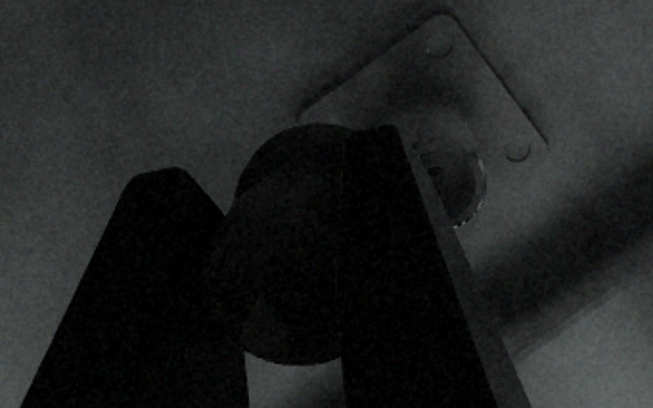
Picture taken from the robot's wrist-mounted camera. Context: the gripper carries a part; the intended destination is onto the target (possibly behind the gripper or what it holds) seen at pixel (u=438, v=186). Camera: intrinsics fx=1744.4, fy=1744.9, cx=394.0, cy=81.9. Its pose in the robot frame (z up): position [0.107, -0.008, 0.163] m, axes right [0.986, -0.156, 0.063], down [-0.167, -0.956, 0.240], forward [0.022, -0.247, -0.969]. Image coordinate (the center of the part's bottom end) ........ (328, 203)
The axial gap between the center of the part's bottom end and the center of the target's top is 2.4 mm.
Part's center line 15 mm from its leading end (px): (287, 289)
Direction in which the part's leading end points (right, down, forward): [0.17, -0.37, 0.92]
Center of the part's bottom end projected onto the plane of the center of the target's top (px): (327, 194)
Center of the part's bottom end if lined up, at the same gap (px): (441, 194)
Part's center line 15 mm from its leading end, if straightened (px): (333, 265)
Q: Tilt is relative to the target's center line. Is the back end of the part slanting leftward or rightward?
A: It slants leftward.
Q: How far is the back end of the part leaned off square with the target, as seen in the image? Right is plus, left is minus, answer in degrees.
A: -14.3°
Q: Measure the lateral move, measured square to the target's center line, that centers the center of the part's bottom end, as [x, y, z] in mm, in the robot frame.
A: [9.3, -0.9, 0.0]
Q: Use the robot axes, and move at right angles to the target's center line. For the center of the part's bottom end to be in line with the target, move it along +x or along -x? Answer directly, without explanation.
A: +x
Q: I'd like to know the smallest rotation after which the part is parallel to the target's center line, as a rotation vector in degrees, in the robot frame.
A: [-6, 14, 0]
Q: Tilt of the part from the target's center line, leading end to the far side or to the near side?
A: Near side
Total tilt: 15.3°
